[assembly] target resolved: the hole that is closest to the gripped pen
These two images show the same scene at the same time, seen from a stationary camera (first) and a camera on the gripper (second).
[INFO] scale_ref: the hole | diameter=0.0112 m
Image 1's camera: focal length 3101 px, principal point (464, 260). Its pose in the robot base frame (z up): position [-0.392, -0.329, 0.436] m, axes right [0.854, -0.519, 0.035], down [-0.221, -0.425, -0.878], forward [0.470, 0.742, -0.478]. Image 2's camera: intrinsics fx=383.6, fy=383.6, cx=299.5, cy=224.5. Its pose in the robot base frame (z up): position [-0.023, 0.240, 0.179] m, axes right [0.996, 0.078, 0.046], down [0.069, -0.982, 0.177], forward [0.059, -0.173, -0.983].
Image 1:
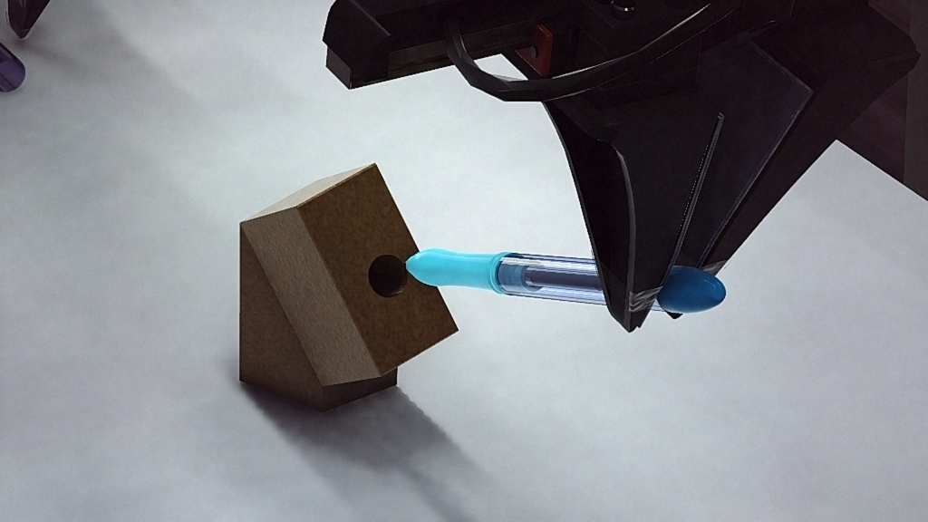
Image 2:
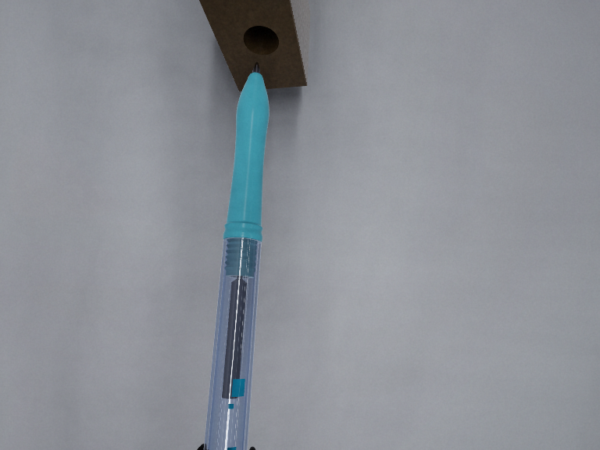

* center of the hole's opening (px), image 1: (387, 276)
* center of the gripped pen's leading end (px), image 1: (403, 264)
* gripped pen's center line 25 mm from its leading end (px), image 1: (451, 268)
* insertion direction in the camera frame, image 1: [-0.46, 0.10, 0.88]
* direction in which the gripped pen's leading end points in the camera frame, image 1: [-0.50, -0.04, 0.87]
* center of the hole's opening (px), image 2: (261, 40)
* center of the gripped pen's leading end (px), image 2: (257, 62)
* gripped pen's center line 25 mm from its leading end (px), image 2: (250, 138)
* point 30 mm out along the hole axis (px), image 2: (252, 118)
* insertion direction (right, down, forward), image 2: [0.04, -0.93, 0.37]
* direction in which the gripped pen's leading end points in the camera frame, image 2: [0.05, -0.97, 0.23]
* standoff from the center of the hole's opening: 11 mm
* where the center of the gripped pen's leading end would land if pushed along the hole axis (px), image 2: (260, 35)
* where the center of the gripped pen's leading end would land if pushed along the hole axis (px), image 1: (384, 268)
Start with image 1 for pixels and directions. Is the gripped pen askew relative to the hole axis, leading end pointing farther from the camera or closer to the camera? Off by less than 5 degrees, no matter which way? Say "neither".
neither
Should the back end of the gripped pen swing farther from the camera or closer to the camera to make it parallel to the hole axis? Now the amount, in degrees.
0.6 degrees closer
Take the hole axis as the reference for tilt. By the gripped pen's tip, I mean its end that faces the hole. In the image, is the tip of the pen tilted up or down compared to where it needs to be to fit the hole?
up
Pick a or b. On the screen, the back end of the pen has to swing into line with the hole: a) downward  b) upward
b
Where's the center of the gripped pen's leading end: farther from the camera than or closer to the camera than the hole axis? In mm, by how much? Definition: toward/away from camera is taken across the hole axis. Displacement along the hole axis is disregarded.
0 mm
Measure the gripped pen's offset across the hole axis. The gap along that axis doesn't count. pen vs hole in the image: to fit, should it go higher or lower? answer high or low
low
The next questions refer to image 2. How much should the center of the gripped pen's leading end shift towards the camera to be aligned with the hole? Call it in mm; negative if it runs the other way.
-2
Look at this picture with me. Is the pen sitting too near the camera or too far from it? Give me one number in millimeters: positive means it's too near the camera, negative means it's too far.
+2 mm
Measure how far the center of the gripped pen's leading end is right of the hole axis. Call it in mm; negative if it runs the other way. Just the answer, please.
-1
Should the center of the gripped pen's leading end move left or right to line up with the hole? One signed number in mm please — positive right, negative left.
+1
